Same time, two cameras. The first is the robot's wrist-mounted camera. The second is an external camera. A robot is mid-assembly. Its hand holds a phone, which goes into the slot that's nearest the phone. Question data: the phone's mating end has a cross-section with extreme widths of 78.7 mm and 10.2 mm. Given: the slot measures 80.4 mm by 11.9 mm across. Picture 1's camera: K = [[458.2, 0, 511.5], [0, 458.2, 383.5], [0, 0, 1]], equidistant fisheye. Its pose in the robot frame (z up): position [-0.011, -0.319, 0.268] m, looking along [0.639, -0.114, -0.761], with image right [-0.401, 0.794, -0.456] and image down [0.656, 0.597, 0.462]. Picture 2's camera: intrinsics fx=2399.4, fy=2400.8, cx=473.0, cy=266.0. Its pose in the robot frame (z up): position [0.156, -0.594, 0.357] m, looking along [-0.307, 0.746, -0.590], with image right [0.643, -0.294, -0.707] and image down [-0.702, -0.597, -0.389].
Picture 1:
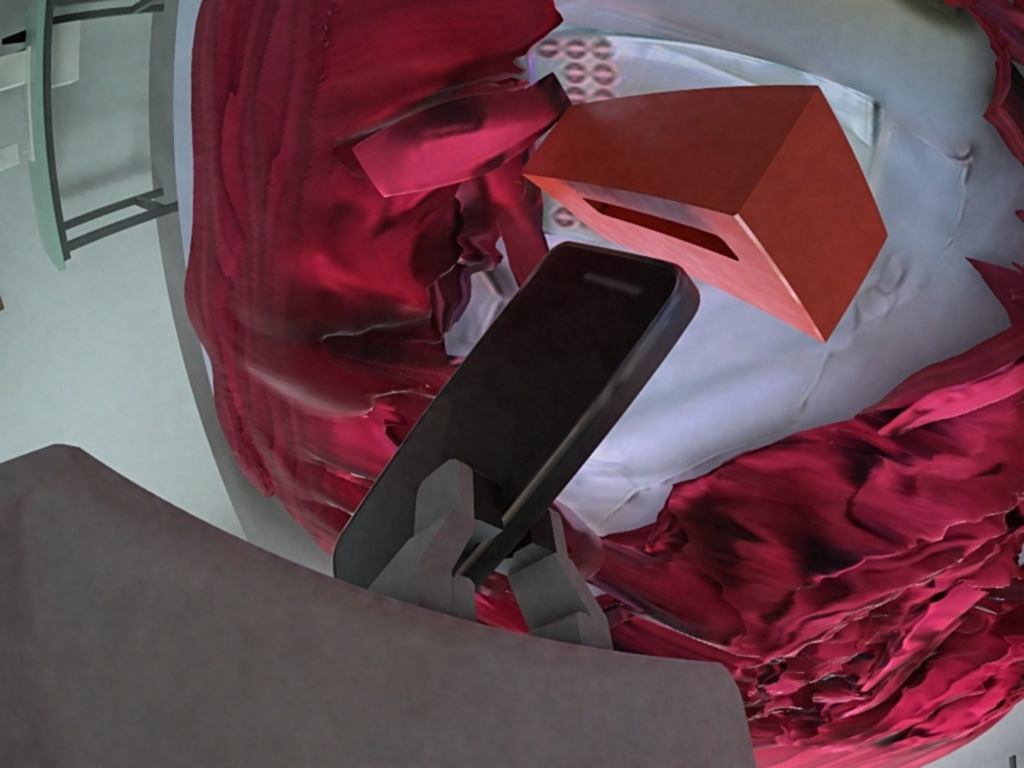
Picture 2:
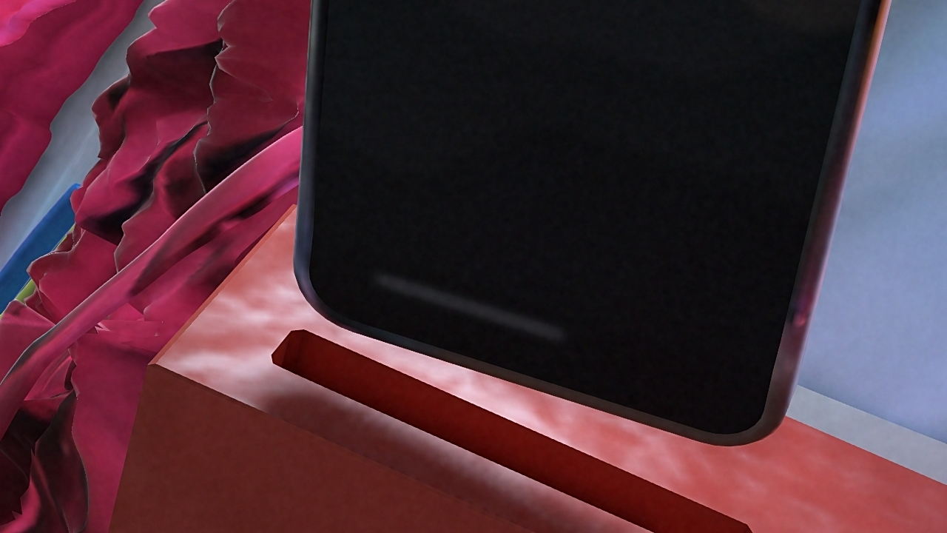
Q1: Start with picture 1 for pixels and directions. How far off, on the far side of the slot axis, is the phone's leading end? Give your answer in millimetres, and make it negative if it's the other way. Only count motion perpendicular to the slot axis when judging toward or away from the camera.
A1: 0

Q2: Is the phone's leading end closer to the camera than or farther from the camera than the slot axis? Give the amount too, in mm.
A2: 0 mm

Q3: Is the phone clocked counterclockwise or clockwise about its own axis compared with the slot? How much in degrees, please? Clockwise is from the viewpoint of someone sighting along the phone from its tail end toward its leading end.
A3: Counterclockwise, 1°

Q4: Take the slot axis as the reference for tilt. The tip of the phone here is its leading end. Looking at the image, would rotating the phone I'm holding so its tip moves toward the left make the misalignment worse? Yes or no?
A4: No

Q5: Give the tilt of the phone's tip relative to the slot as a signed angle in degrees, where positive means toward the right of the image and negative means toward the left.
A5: +2°

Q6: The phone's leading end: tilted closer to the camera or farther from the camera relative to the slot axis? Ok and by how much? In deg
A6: Farther, 9°
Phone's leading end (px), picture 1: (621, 256)
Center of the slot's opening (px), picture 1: (646, 221)
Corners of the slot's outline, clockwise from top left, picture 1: (579, 196), (719, 235), (742, 263), (600, 214)
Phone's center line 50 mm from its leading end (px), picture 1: (527, 380)
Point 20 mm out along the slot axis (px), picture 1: (611, 270)
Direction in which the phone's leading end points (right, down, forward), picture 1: [0.60, -0.79, -0.07]
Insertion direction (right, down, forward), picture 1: [0.56, -0.79, -0.23]
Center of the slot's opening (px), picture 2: (510, 444)
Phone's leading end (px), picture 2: (534, 373)
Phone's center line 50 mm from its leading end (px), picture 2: (578, 103)
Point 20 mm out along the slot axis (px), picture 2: (545, 344)
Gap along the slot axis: 14 mm
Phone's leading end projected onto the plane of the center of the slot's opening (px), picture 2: (509, 444)
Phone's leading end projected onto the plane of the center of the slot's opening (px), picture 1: (646, 221)

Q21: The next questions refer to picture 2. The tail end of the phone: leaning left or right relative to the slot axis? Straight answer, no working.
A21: Left

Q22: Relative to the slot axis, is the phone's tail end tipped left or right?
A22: Left
